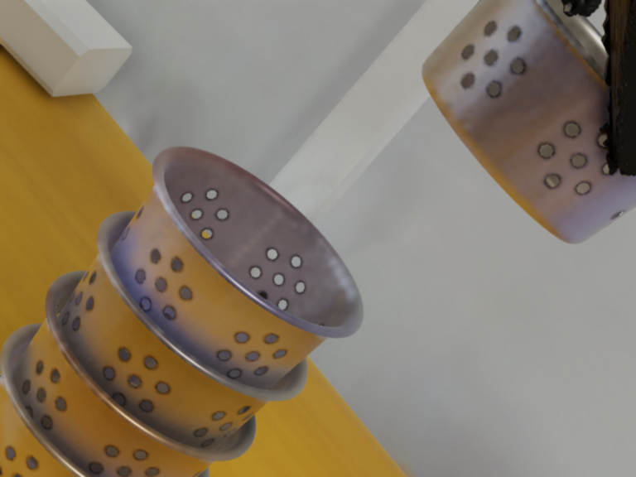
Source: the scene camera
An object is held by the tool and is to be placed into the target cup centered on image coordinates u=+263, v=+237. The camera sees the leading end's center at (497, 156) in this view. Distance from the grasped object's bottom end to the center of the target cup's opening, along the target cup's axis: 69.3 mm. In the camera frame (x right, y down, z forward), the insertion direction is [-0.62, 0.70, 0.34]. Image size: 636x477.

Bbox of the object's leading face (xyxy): [417, 66, 576, 247]
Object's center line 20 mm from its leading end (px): (558, 103)
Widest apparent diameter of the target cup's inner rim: 243 px
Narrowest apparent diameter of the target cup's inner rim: 87 px
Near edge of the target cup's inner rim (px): (228, 270)
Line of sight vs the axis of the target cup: 69°
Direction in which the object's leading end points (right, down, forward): [-0.72, 0.64, 0.27]
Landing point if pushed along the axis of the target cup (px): (324, 346)
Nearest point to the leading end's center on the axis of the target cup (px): (422, 53)
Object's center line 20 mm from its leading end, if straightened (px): (551, 97)
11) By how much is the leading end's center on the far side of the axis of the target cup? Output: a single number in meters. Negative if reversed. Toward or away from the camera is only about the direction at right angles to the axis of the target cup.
-0.030
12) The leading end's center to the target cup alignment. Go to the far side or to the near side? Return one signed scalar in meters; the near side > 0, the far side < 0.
-0.030
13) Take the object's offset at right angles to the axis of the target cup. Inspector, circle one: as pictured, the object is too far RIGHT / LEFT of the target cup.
Right
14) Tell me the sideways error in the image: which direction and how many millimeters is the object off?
Right, 32 mm
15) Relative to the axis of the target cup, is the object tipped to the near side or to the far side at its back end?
Far side
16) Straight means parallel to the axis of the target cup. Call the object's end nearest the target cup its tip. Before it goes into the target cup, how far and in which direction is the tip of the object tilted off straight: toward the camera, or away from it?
4° toward the camera
